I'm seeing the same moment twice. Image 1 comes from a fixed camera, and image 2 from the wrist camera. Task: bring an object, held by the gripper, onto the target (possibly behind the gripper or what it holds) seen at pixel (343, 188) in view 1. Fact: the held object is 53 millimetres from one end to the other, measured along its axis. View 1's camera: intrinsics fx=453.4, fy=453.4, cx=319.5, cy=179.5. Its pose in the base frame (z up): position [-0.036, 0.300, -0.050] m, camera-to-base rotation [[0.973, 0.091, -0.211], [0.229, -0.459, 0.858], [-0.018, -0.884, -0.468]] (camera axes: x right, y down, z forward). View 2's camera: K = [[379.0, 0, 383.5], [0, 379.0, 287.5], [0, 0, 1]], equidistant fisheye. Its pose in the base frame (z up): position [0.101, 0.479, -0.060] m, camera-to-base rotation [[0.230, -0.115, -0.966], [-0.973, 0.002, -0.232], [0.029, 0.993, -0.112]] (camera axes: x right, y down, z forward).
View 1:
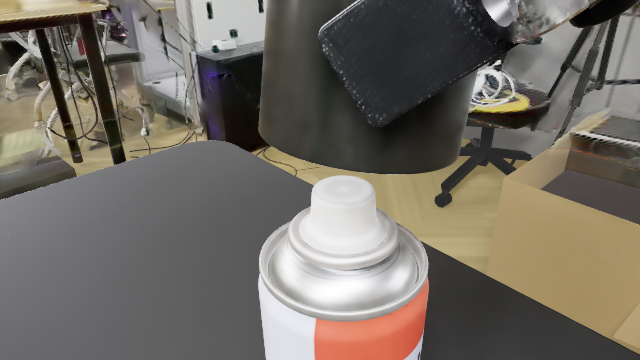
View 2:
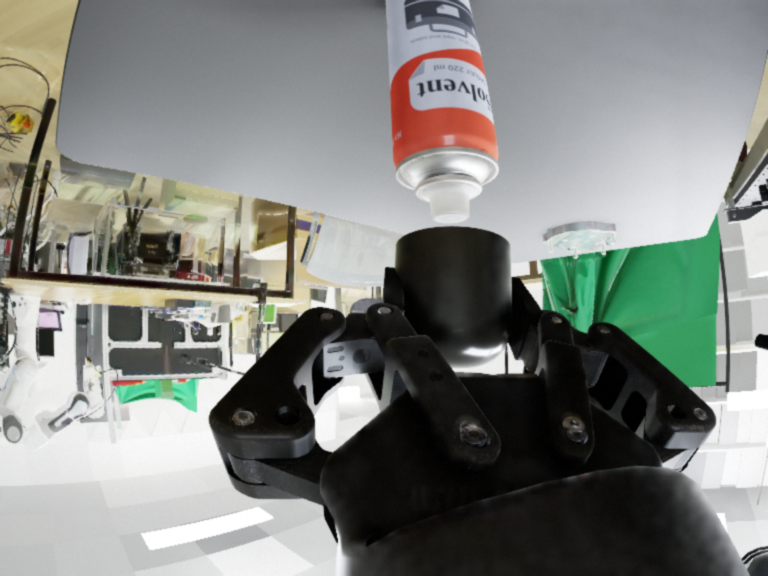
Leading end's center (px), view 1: [357, 136]
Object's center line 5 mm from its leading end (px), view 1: [360, 118]
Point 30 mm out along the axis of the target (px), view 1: [343, 82]
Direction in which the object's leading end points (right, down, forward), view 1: [-0.11, 0.92, 0.38]
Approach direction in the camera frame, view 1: [0.02, 0.88, 0.47]
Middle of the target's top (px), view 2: [450, 218]
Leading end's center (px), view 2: [453, 248]
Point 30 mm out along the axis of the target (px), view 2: [454, 282]
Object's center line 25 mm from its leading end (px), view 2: [452, 302]
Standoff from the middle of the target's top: 15.2 mm
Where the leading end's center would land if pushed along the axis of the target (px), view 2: [450, 216]
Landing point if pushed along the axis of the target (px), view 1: [356, 187]

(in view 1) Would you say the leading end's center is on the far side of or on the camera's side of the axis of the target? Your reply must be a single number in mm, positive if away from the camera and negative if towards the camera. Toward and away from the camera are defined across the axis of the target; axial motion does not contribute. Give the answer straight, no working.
0.8

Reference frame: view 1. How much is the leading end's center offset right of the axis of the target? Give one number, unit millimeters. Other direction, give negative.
3.8

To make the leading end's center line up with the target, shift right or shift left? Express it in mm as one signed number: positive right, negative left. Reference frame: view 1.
-3.8

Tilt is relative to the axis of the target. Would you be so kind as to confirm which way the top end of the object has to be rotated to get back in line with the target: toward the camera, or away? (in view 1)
Toward

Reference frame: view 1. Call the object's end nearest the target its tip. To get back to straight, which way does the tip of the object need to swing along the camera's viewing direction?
Away from the camera
